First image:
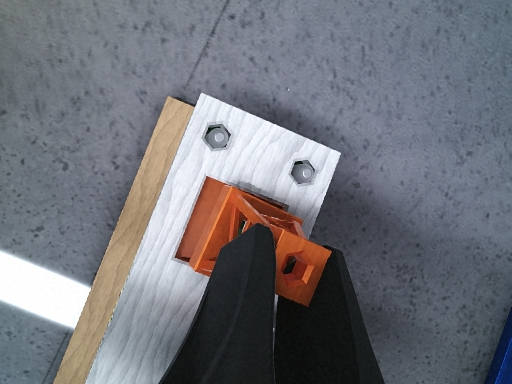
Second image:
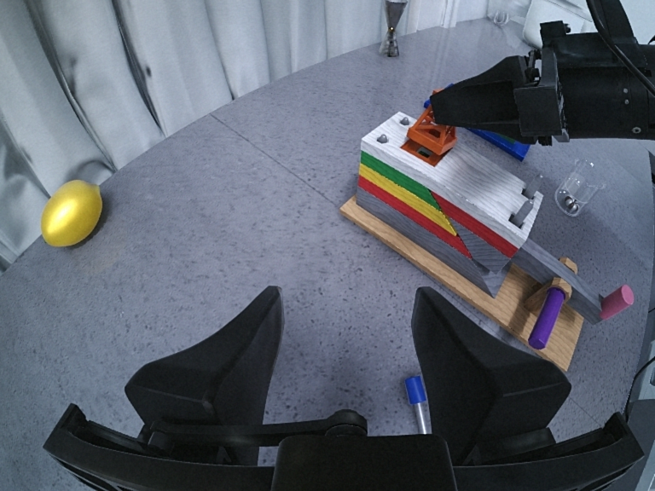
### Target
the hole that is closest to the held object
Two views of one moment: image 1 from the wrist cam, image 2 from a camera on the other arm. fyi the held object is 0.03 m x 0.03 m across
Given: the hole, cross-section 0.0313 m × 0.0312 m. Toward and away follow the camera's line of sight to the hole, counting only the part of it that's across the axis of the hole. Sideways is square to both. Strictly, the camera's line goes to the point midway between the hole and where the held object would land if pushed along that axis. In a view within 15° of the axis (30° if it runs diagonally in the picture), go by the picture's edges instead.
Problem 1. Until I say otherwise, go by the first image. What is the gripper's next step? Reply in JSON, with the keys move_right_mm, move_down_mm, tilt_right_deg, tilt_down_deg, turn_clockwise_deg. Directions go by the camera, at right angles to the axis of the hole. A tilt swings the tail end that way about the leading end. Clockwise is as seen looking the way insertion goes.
{"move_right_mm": -3.4, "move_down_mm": -2.5, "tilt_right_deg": -11, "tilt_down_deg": -5, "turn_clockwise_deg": -3}

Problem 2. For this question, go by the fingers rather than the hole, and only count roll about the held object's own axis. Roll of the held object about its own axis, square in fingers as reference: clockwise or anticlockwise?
Clockwise
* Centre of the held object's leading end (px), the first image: (242, 240)
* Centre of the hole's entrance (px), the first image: (231, 232)
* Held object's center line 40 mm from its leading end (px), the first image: (294, 268)
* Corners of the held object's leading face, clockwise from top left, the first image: (223, 183), (293, 217), (260, 293), (187, 264)
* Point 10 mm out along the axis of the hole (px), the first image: (235, 235)
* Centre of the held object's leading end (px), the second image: (430, 141)
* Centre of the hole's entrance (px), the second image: (426, 147)
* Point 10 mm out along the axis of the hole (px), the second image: (428, 137)
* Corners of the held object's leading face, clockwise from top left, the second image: (405, 136), (423, 128), (454, 146), (439, 156)
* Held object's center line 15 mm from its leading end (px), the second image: (437, 124)
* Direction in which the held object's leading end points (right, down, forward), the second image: [-0.14, 0.66, 0.74]
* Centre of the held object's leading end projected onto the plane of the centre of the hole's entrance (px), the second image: (429, 145)
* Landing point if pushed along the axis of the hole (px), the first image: (240, 238)
